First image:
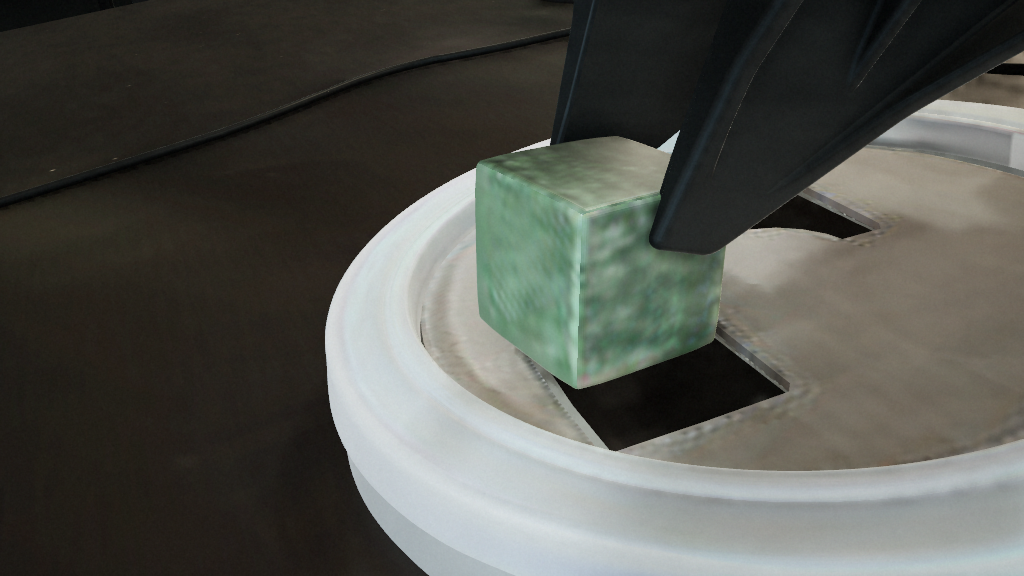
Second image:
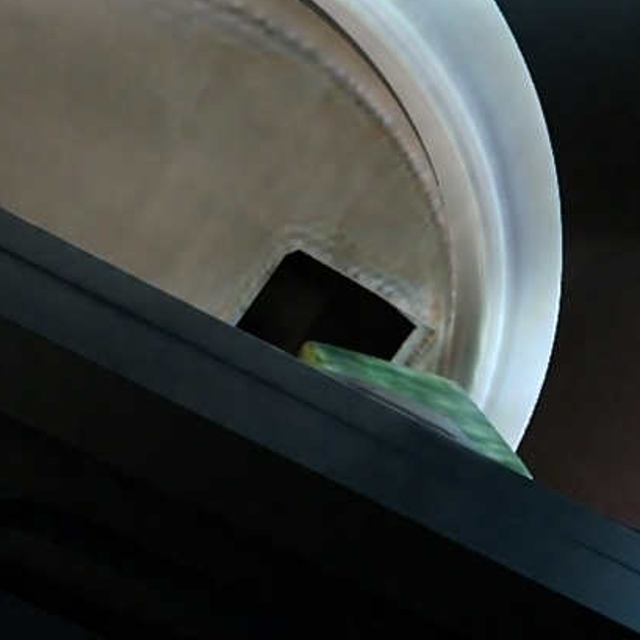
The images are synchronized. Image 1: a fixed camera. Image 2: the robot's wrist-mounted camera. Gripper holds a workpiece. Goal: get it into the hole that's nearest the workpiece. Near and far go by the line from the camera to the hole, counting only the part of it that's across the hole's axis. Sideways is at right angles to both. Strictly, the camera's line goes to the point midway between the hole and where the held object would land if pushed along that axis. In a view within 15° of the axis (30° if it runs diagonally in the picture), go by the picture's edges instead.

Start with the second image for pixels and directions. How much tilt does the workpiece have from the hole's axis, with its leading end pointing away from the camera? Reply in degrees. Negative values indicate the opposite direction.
8

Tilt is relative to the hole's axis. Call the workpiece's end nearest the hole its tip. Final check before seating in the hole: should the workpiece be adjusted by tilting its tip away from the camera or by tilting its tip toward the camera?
It should be adjusted by tilting its tip 8° toward the camera.
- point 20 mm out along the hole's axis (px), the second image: [352, 447]

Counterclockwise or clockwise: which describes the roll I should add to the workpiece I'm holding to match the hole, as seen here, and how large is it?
Clockwise, 13°.

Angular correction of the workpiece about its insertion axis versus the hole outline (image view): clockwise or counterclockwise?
clockwise
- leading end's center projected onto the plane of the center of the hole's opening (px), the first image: [599, 373]

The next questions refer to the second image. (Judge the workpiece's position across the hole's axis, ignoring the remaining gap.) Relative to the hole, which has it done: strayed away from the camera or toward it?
away

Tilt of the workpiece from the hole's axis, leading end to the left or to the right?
right

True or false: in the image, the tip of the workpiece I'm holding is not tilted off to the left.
True
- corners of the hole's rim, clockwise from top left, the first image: [519, 351], [684, 298], [797, 388], [603, 459]
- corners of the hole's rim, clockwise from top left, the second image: [292, 244], [440, 328], [320, 485], [162, 426]
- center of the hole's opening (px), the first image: [648, 368]
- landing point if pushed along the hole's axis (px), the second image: [330, 405]
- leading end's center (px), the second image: [348, 434]

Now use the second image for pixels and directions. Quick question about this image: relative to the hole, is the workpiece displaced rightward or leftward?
It's displaced rightward.

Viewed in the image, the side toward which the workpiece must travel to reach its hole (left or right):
Left
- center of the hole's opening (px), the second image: [307, 375]
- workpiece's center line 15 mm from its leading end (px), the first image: [596, 251]
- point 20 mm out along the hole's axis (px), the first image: [638, 266]
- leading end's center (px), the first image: [593, 332]

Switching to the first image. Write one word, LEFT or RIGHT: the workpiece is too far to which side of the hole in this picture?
LEFT

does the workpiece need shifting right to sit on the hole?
yes
